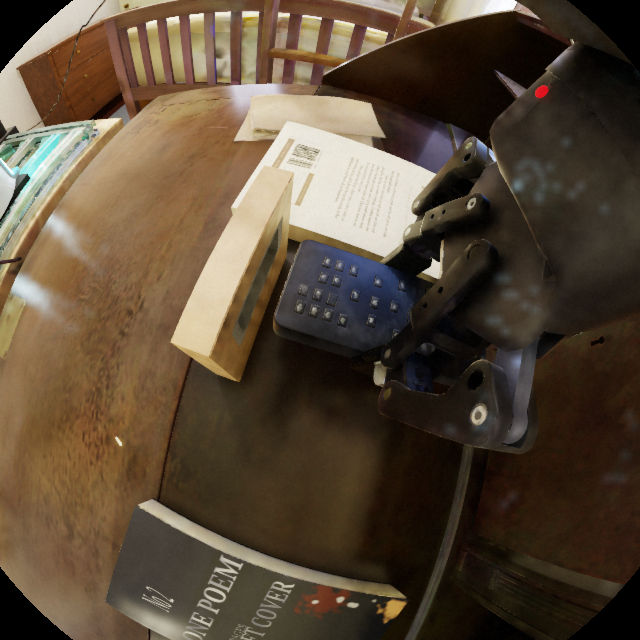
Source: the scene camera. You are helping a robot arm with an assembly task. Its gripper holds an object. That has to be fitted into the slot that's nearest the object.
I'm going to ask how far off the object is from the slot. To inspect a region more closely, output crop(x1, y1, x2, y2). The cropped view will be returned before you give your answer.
crop(210, 160, 460, 410)
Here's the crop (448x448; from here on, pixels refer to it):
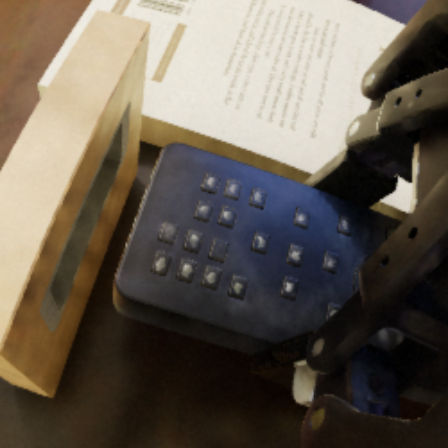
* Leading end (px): (136, 223)
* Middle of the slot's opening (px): (90, 215)
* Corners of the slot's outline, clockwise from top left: (122, 118), (121, 161), (60, 313), (49, 288)
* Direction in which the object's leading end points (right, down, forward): [-0.95, -0.30, -0.07]
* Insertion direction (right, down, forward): [-0.95, -0.30, -0.04]
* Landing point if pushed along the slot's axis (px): (97, 211)
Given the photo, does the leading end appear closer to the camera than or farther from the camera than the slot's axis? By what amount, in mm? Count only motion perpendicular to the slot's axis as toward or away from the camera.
Unclear from this view: probably between 6.0 mm farther and 18.0 mm farther. A closer look or another angle would help.
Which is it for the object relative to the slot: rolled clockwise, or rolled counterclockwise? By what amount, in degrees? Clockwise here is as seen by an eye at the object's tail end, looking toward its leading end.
1 deg clockwise
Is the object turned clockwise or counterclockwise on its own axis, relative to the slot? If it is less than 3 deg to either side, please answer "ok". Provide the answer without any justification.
ok
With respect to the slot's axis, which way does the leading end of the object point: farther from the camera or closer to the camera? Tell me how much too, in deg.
1 deg closer
